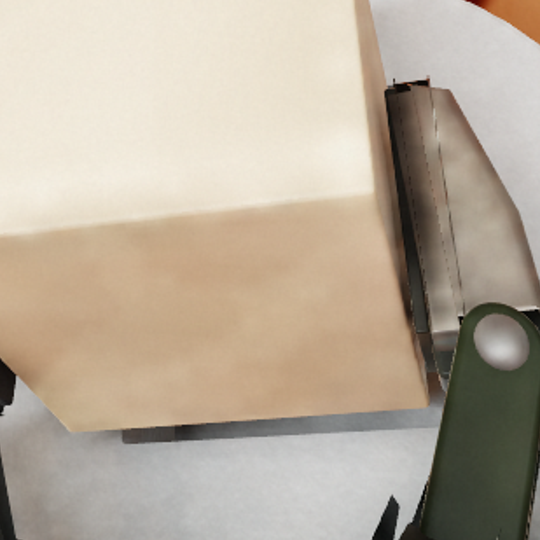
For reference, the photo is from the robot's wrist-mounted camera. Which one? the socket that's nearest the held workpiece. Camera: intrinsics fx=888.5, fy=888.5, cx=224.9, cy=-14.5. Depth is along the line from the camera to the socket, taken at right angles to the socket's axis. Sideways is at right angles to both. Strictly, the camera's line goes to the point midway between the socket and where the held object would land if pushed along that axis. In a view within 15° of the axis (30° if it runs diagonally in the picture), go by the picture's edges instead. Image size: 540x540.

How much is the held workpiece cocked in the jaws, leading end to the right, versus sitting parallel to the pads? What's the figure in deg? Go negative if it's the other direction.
0

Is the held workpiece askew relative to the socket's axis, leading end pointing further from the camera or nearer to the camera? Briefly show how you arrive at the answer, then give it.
If it were straight, the held workpiece would be seen about 25° from end-on
It's seen about 34° from end-on
Its back end leans 34 - 25 = 9° further from the camera, so its leading end points nearer to the camera
So: nearer

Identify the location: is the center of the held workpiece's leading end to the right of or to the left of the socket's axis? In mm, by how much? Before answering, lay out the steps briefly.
Leading end at (245, 241), socket at (282, 247)
Gap along the axis ≈ 9.7 mm
Pushed straight in, it lands at (257, 260)
Its miss has a component of 28.5 px to the left
Scale that way ≈ 5.26 px/mm
Offset = 28.5 / 5.26 = 5.4 mm
So: 5.4 mm left

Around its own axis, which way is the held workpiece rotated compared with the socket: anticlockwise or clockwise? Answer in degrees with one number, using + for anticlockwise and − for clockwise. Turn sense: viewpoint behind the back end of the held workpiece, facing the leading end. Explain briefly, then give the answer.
Across its leading end, its midline runs from (96, 258) to (405, 223)
Matched to the socket, that would run from (96, 257) to (406, 224)
So it's rolled about 0°
So: 0

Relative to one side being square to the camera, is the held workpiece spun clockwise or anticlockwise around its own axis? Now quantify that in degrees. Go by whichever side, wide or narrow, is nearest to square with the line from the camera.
22° clockwise

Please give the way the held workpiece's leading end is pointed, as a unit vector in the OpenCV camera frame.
[0.25, 0.71, 0.66]

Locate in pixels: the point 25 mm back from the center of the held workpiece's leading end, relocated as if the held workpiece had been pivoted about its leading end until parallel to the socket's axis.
(210, 182)

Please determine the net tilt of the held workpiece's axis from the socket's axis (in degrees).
9
